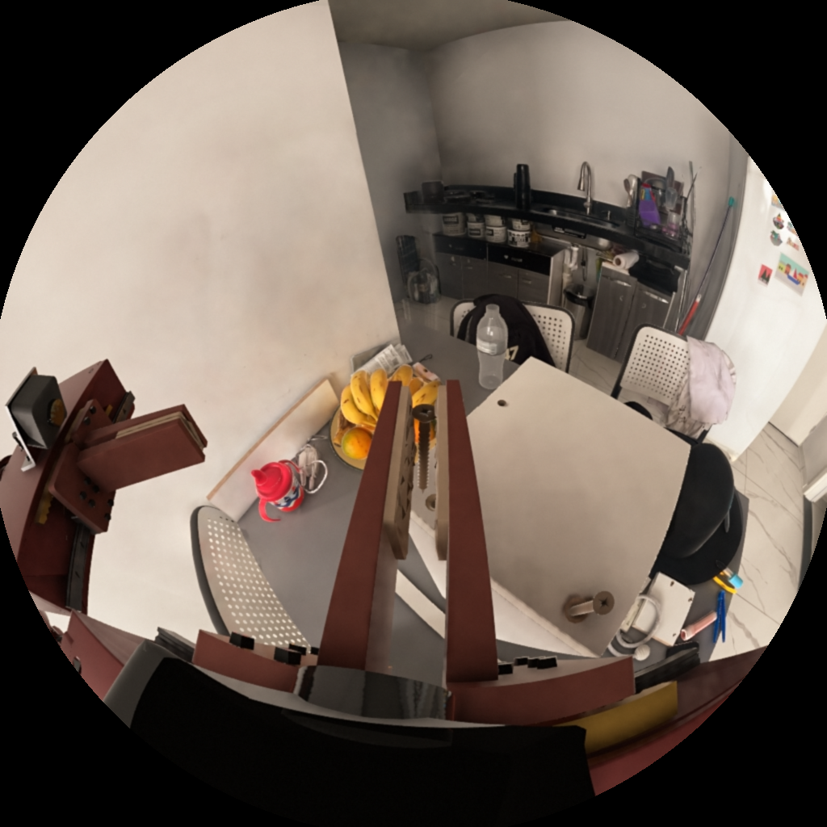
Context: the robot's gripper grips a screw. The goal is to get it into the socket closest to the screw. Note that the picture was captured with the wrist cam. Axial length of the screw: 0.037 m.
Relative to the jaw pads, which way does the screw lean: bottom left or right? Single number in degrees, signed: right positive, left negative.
-3.6

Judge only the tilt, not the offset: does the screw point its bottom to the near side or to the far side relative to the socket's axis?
near side

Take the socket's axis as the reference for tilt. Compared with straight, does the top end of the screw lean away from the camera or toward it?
away

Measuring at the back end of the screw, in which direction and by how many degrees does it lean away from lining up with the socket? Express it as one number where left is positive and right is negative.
-9.5°

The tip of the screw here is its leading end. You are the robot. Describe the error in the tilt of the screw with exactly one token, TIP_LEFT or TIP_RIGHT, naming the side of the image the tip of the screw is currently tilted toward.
TIP_LEFT

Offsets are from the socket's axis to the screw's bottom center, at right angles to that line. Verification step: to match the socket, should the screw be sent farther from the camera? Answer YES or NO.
YES

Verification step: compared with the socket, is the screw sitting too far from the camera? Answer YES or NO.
NO
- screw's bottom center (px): (422, 493)
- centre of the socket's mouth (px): (434, 502)
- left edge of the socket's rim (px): (426, 504)
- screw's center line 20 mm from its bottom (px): (423, 454)
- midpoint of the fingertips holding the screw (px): (425, 414)
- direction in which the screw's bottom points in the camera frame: [0.01, 0.79, 0.61]
